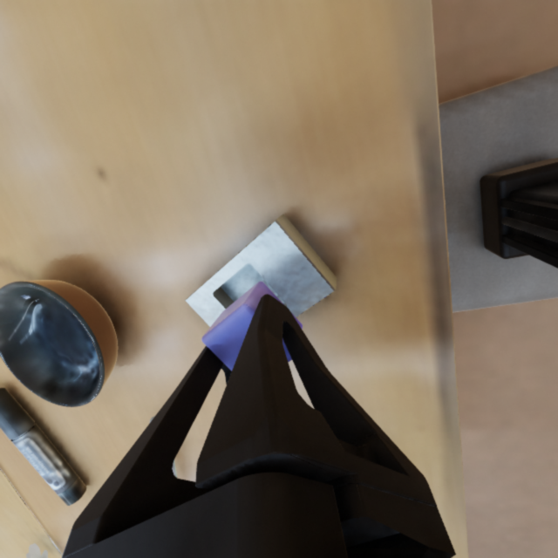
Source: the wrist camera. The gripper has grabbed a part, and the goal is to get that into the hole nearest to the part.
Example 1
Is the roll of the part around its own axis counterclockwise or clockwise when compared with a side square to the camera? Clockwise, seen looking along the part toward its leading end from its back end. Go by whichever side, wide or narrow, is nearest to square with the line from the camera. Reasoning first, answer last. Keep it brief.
Across its leading end, its midline runs from [241, 295] to [282, 340]
Square to the camera, that would run from [234, 304] to [289, 332]
So it's rolled about 23° clockwise
Final answer: Clockwise

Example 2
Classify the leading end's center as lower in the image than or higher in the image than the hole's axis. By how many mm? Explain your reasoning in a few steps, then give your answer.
Leading end at [262, 318], hole at [249, 300]
Gap along the axis ≈ 15.8 mm
Pushed straight in, it lands at [269, 304]
Its miss has a component of 2.3 px down in the image
Scale that way ≈ 1.68 px/mm
Offset = 2.3 / 1.68 = 1.4 mm
Final answer: Lower, 1.4 mm

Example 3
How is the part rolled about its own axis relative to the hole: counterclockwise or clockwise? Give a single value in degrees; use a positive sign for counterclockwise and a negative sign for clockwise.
1

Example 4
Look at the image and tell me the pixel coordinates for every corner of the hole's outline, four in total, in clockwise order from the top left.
[211, 293], [248, 261], [288, 307], [249, 334]

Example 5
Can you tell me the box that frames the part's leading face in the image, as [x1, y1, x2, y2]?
[221, 278, 304, 354]

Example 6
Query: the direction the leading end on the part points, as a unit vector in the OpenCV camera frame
[0.19, -0.35, 0.92]

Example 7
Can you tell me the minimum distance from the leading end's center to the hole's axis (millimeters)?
11.5 mm
